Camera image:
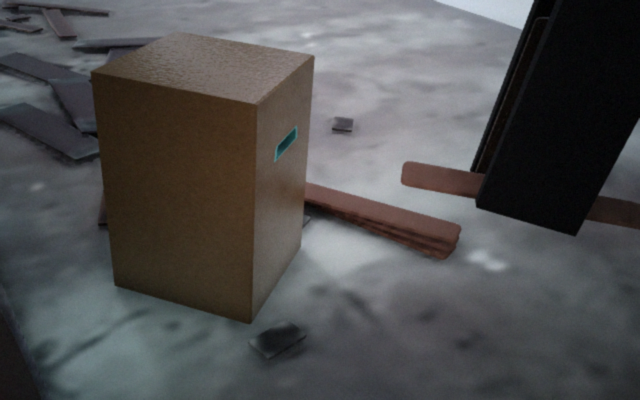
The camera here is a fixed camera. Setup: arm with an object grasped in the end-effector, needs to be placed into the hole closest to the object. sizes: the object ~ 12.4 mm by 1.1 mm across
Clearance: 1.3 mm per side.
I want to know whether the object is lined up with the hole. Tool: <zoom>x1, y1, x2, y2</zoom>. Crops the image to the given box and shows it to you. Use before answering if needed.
<zoom>170, 40, 450, 320</zoom>
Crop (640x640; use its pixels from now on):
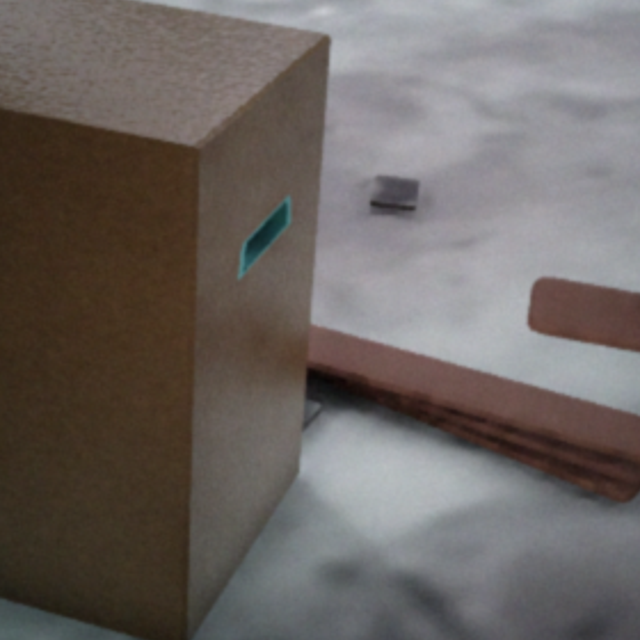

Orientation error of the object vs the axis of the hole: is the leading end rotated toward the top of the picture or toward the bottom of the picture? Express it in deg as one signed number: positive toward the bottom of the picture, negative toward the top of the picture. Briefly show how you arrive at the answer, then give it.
Leading end at [530, 300]
10 mm back along its center line: [613, 315]
If it were straight, that would be at [613, 317]
The difference has a component of 2.3 px toward the top of the picture
At about 8.48 px/mm, that's 2.3 / 8.48 = 0.3 mm
Its tail end leans asin(0.3 / 10) = 2° that way, so its leading end points toward the bottom of the picture
=> 2

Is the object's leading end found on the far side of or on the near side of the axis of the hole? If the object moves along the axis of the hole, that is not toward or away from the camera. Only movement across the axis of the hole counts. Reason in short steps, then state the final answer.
Leading end at [530, 300], hole at [266, 234]
Gap along the axis ≈ 31.7 mm
Pushed straight in, it lands at [281, 246]
Its miss has a component of 17.2 px to the far side
Scale that way ≈ 2.43 px/mm
Offset = 17.2 / 2.43 = 7.1 mm
=> Far side

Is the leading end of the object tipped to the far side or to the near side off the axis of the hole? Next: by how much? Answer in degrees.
9° to the near side
